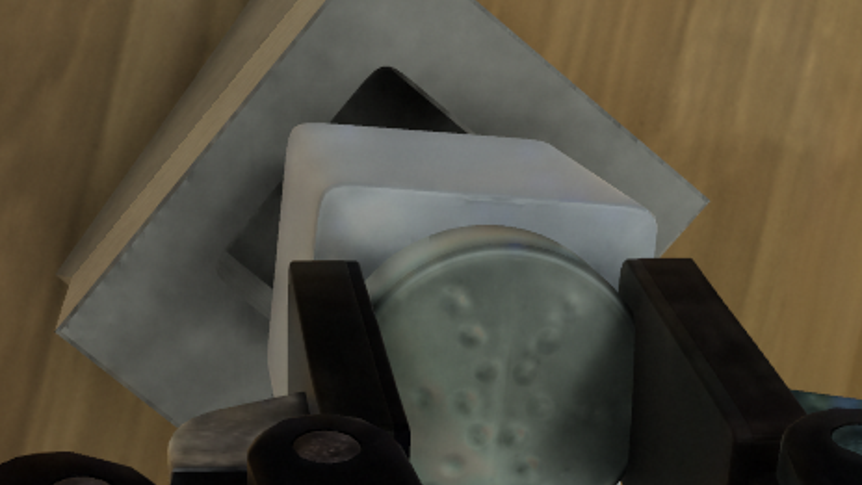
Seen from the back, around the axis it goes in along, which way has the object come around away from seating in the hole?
Counterclockwise

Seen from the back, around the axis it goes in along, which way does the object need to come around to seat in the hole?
Clockwise
